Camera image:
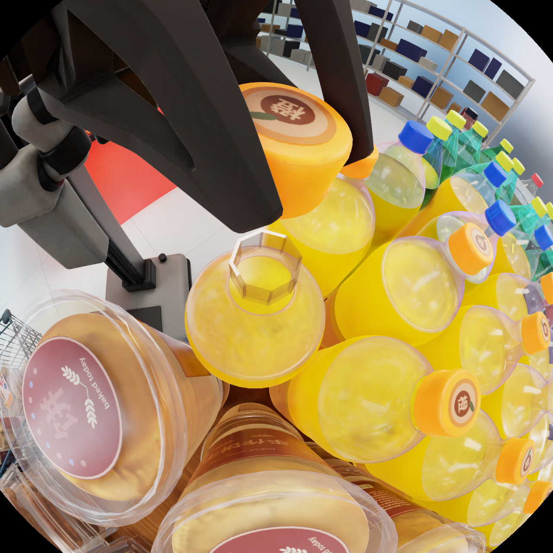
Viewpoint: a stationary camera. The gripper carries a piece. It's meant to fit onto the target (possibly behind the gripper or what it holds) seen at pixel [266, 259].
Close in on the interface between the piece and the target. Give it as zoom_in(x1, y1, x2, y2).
zoom_in(170, 90, 430, 350)
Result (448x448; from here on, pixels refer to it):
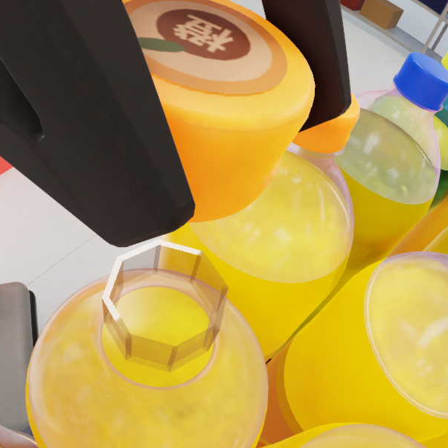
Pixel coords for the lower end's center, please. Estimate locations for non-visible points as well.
(170, 129)
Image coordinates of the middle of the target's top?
(166, 292)
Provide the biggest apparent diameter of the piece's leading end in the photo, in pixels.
221 px
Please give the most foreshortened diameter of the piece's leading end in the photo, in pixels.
153 px
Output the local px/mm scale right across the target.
4.9
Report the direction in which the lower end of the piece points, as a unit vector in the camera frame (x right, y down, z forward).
[-0.24, 0.31, 0.92]
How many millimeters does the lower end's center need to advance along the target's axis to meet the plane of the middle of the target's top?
35.8 mm
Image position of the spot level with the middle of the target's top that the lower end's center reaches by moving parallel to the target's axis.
(152, 262)
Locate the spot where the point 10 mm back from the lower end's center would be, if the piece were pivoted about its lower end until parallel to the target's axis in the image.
(178, 71)
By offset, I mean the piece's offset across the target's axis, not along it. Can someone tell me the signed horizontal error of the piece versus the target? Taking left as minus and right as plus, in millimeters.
-3.9 mm
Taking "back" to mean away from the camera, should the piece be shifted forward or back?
forward
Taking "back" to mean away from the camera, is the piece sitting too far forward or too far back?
too far back
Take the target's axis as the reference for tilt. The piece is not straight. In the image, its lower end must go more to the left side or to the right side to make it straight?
right
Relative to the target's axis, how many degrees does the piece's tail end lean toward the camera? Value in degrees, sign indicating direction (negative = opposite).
4
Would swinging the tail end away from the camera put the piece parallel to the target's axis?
Yes
